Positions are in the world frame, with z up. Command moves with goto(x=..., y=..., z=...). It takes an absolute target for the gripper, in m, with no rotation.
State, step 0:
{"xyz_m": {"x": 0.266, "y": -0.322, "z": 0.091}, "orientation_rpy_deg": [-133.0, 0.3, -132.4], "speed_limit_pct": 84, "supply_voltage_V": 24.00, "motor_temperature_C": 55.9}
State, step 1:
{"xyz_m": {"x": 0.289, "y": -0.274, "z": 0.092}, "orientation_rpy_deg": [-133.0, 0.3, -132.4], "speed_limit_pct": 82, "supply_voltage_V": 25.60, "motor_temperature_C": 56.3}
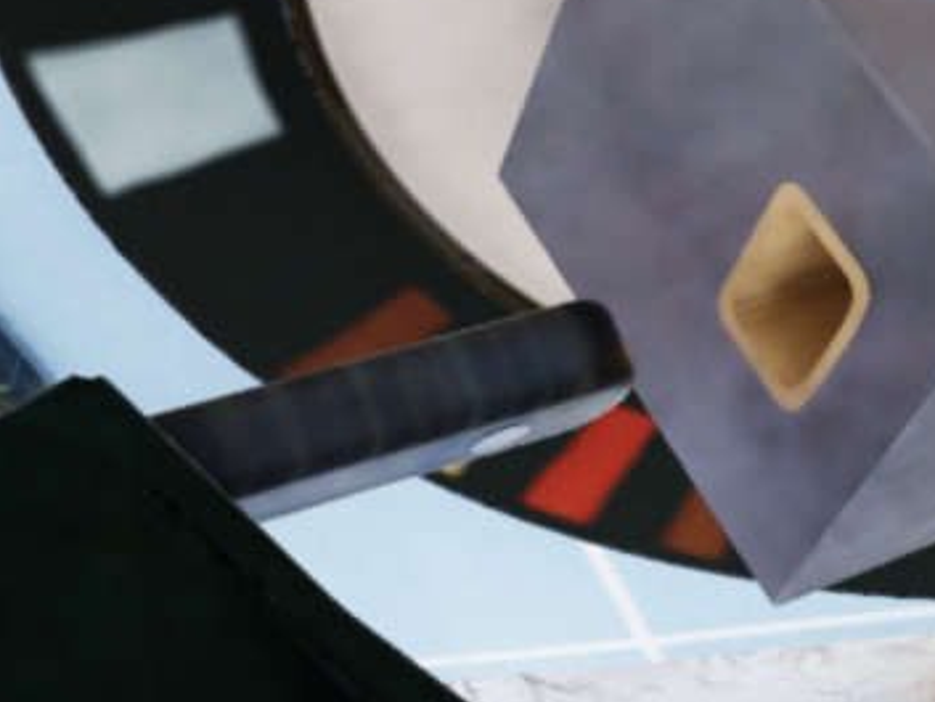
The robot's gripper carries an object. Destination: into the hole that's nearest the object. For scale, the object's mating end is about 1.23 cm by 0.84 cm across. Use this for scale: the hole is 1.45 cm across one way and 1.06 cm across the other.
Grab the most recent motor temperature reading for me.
56.3 C
